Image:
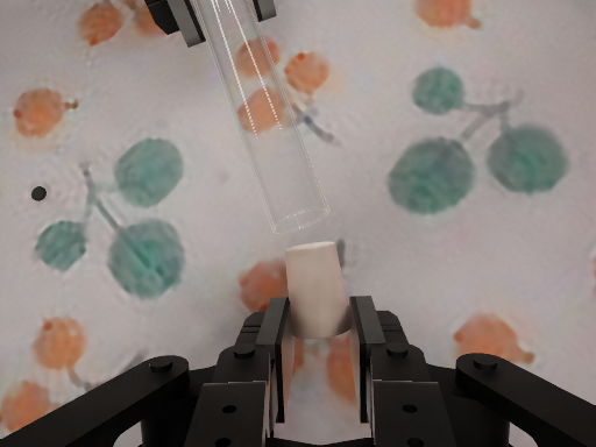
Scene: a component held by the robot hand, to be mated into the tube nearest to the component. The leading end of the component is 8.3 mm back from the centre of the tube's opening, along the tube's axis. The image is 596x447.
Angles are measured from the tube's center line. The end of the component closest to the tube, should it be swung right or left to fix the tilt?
It should be swung left.
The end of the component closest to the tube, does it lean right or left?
It leans right.
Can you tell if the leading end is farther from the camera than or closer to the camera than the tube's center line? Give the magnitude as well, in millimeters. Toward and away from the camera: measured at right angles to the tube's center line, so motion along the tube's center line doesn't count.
0.5 mm closer
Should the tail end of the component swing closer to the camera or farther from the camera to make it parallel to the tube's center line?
Closer
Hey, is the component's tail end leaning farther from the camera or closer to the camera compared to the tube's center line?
Farther
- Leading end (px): [309, 245]
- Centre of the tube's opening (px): [301, 221]
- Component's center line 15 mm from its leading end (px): [316, 292]
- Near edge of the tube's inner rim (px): [299, 215]
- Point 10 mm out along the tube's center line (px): [312, 250]
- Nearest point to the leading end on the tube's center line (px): [310, 245]
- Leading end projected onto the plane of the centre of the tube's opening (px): [300, 221]
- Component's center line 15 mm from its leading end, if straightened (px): [326, 291]
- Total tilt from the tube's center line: 21 degrees
